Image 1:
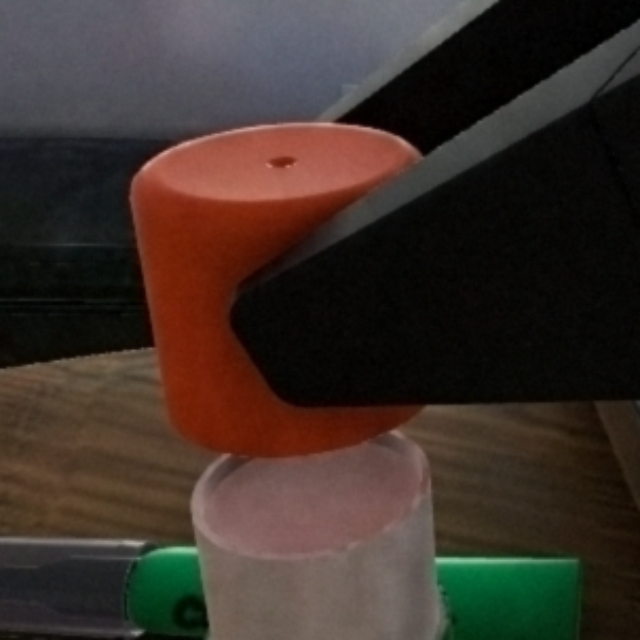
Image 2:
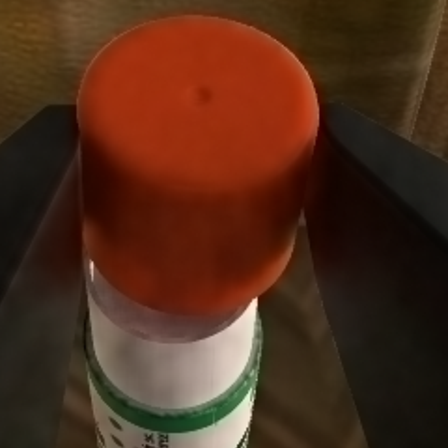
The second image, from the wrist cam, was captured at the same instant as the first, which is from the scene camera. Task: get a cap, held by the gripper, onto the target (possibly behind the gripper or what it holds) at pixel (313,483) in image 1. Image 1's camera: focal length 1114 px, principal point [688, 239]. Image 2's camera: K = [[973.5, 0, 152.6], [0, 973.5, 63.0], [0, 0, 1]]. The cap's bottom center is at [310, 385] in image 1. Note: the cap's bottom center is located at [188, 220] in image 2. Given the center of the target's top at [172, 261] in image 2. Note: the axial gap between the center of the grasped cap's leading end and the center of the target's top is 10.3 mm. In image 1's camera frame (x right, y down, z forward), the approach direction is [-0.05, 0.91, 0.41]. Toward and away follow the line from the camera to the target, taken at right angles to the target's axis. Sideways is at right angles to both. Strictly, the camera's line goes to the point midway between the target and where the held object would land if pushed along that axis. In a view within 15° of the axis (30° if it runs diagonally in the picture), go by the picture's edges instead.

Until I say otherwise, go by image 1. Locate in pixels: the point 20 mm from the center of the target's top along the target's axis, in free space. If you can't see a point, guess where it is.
[295, 307]

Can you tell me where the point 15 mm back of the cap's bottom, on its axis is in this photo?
[292, 245]

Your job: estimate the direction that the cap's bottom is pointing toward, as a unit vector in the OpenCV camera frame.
[-0.02, 0.92, 0.39]

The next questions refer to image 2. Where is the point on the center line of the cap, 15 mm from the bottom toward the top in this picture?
[194, 143]

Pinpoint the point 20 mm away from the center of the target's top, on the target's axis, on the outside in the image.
[172, 170]

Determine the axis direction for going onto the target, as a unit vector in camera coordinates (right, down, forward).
[0.01, 0.67, 0.74]

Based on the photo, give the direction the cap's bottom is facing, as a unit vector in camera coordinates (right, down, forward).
[-0.02, 0.69, 0.73]

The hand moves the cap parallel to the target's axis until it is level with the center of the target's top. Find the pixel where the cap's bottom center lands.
[187, 264]

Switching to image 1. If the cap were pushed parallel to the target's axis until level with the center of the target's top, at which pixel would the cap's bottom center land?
[319, 471]

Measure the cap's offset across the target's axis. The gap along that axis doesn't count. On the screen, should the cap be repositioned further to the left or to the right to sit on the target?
It should be repositioned further to the left.

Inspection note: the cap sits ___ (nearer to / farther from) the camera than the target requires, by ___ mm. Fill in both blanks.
Farther from, 2 mm

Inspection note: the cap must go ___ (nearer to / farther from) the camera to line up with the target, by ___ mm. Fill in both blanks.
Nearer to, 2 mm

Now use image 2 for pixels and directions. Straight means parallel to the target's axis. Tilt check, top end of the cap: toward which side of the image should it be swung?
Left

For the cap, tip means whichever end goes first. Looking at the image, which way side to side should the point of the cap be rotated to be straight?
Right
